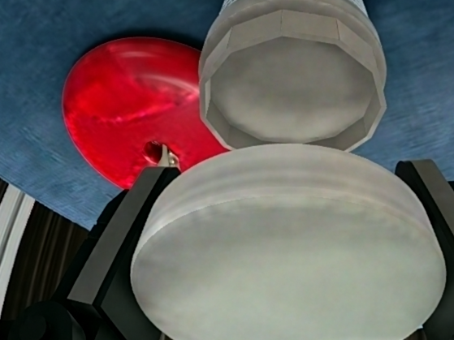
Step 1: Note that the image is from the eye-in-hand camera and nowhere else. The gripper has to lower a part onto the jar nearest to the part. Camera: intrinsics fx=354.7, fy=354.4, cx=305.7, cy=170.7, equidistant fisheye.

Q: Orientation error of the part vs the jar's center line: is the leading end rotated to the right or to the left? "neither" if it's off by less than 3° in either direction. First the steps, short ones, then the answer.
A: Leading end at (288, 264)
10 mm back along its center line: (288, 311)
If it were straight, that would be at (288, 317)
The difference has a component of 0.5 px to the right
At about 5.95 px/mm, that's 0.5 / 5.95 = 0.1 mm
Its tail end leans asin(0.1 / 10) = 1° that way, so its leading end points to the left
Final answer: neither
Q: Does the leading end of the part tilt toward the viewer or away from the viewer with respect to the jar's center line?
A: away
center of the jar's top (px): (291, 111)
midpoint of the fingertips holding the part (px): (288, 203)
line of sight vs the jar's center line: 45°
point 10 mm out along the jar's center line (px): (290, 142)
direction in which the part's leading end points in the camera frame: [-0.04, -0.60, 0.80]
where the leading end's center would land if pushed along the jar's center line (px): (290, 112)
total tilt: 18°
